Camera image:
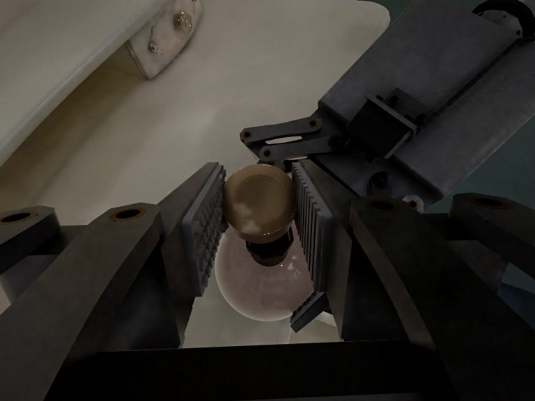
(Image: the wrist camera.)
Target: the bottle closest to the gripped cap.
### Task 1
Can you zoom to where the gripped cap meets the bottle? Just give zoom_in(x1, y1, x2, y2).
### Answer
zoom_in(190, 140, 330, 280)
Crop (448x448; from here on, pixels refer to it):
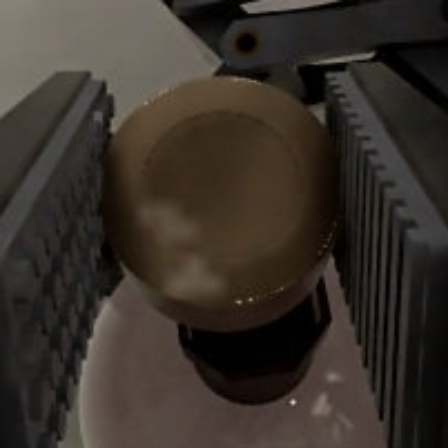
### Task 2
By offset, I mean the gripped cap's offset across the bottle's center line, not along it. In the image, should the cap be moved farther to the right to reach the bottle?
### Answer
Yes
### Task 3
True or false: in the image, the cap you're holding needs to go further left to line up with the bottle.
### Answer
False
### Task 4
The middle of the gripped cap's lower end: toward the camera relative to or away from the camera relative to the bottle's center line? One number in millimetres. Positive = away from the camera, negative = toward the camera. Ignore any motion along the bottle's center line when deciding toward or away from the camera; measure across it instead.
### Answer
+6.8
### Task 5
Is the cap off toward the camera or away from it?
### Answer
away
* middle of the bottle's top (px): (251, 300)
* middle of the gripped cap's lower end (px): (224, 223)
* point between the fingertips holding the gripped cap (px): (221, 158)
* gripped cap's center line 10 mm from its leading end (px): (222, 197)
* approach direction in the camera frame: [0.01, 0.39, 0.92]
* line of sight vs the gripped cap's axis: 19°
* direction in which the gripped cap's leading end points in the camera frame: [0.00, 0.36, 0.93]
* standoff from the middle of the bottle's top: 14.3 mm
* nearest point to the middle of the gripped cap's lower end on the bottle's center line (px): (251, 270)
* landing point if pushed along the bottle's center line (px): (228, 257)
